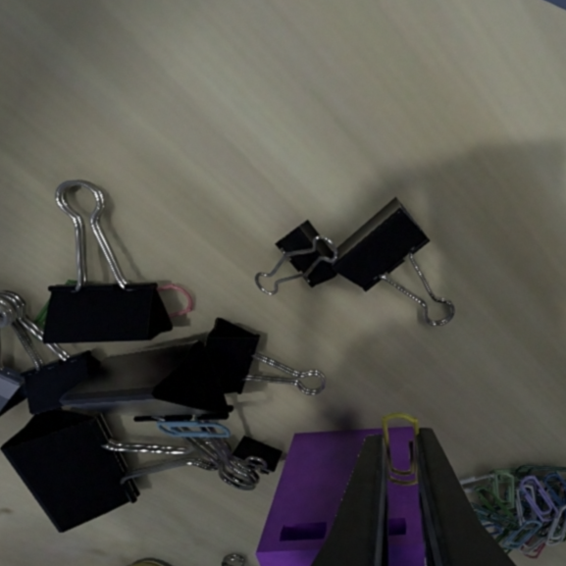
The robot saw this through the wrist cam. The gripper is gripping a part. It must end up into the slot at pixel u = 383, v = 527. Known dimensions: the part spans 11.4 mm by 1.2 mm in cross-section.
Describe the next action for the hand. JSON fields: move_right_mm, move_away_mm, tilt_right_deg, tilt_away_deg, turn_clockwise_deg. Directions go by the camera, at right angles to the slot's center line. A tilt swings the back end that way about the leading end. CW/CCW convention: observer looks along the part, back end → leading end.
{"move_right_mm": -8.1, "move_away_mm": -5.6, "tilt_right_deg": 1, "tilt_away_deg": 13, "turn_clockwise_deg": -9}
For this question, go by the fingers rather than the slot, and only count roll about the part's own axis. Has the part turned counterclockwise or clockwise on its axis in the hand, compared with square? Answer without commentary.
clockwise
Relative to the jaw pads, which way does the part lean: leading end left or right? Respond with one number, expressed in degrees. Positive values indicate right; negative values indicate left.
+1
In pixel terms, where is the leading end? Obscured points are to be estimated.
(403, 483)
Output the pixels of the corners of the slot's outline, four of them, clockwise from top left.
(360, 520), (406, 517), (407, 534), (359, 537)
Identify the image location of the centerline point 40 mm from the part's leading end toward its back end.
(396, 416)
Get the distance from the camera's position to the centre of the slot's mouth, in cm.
13.5 cm
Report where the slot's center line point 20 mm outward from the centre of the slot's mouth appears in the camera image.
(378, 487)
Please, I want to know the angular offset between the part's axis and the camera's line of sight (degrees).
23°
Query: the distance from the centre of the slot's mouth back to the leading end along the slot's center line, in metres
0.0124 m
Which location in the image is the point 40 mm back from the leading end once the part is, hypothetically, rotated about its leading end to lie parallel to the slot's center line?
(395, 390)
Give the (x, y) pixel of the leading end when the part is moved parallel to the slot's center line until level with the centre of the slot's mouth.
(404, 507)
